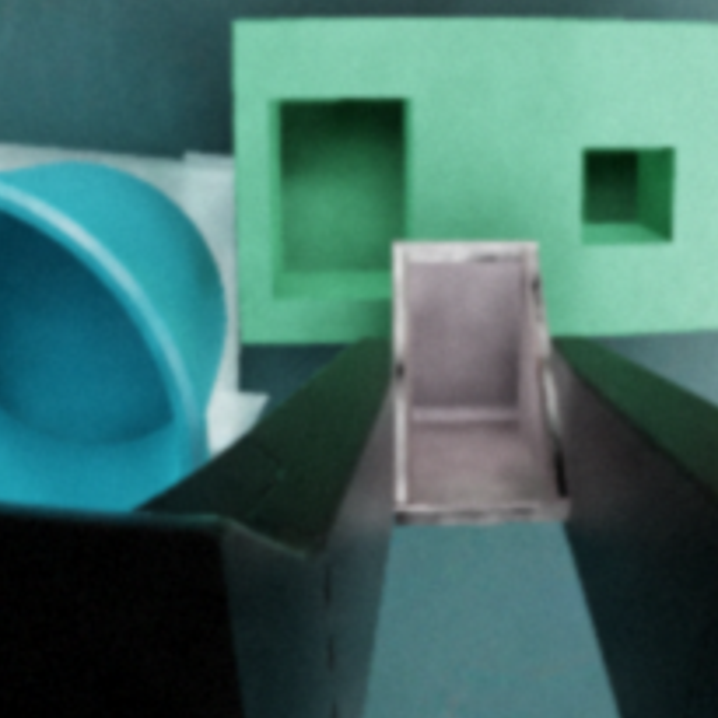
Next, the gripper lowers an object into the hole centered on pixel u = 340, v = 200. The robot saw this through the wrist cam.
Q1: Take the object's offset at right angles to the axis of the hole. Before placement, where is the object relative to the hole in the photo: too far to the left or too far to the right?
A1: It's too far to the right.
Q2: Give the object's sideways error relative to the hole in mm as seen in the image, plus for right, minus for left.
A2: +16.1 mm
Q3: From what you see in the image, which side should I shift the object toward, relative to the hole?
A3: The left
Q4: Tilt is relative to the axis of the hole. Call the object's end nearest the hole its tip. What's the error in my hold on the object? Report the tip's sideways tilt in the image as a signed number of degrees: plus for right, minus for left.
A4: 2°
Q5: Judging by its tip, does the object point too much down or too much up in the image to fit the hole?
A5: down
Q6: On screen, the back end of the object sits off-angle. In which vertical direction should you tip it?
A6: Down
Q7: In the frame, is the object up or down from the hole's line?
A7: It's down from the line in the frame.
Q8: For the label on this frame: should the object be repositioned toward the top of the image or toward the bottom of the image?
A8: Top
